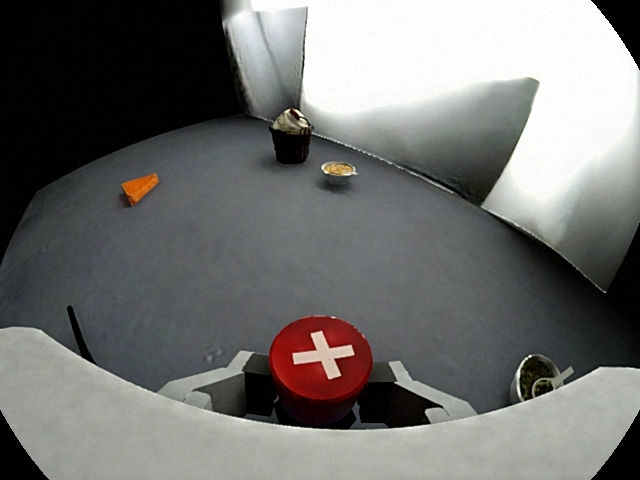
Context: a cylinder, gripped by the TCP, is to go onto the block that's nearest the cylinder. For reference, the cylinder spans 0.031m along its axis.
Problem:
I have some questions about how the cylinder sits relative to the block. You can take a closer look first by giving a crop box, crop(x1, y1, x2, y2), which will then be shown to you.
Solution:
crop(230, 300, 400, 470)
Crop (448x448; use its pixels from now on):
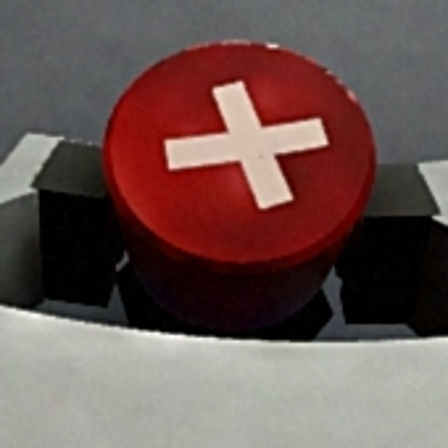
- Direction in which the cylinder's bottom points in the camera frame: [-0.04, 0.82, 0.57]
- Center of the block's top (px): [223, 297]
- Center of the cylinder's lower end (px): [231, 237]
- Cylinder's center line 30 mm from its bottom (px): [240, 145]
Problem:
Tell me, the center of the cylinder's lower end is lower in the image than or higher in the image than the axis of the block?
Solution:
Higher
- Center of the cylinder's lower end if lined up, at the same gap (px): [223, 294]
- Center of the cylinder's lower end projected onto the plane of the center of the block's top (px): [230, 241]
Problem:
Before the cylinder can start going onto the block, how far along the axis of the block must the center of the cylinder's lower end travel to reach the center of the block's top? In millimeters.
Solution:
Unclear when looking along the axis: probably 0 to 7 mm. A look from the side would settle it.
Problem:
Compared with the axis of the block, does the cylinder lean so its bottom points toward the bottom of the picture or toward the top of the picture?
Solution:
Down
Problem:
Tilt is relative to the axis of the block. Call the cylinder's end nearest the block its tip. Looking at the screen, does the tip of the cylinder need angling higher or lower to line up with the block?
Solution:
Higher
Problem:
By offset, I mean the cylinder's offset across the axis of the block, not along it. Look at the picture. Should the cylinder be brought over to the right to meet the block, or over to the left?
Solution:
left
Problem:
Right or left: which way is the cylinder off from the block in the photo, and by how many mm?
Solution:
Right, 1 mm
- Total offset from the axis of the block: 9 mm
